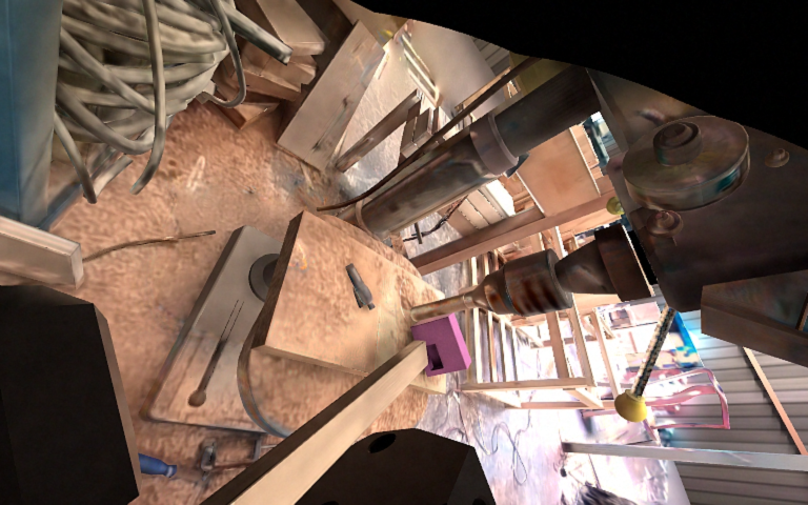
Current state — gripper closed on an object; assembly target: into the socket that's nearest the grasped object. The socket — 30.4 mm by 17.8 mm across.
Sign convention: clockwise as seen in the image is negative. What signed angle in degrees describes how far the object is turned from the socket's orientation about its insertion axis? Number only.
-13
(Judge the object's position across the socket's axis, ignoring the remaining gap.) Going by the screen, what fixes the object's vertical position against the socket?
Bring it lower
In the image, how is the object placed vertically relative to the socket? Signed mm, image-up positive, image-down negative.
+11.6 mm
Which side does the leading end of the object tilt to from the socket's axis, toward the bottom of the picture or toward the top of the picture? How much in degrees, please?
0 degrees
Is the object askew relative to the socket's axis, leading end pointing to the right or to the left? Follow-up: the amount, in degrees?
1 degree right
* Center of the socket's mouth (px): (432, 357)
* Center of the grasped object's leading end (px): (421, 352)
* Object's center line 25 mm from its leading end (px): (412, 359)
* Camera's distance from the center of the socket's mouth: 38.3 cm
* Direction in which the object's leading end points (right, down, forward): [0.43, -0.04, 0.90]
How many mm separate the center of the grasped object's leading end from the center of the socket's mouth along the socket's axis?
Can't tell exactly from this far: about 0 to 38 mm. A closer look would settle it.
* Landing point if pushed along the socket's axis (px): (426, 347)
